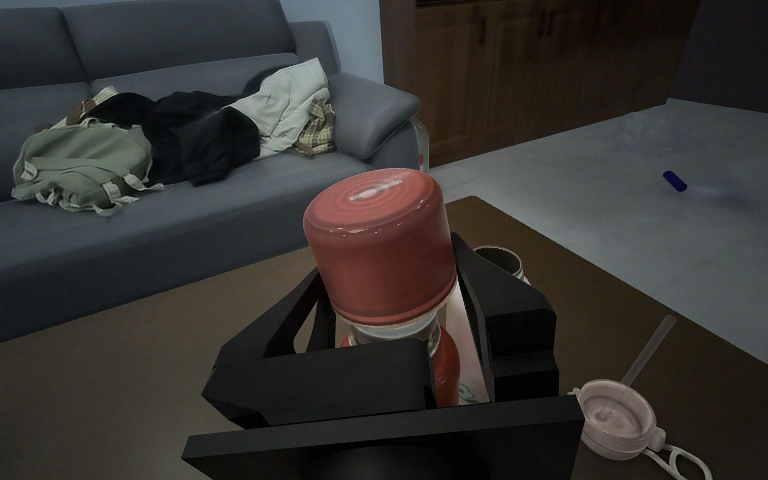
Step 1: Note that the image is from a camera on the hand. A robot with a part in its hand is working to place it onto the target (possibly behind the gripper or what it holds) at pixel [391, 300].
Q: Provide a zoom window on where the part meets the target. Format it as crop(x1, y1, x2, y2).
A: crop(180, 40, 520, 380)
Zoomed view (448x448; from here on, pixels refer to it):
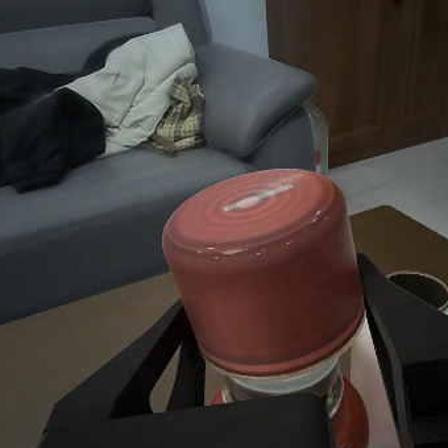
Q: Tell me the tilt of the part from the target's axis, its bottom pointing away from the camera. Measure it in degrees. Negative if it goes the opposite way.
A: -1
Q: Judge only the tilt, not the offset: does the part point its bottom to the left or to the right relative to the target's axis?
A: Right
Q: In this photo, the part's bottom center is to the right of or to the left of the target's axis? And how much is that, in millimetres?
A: 1.1 mm right
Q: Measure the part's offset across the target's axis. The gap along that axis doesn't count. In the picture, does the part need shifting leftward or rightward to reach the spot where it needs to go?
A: It needs shifting leftward.
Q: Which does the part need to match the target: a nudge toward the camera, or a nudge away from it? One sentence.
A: It needs a nudge away from the camera.
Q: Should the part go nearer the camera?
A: No
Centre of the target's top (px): (279, 343)
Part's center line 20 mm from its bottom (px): (268, 275)
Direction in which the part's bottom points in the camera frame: [0.22, 0.83, 0.52]
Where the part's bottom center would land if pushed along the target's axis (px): (283, 366)
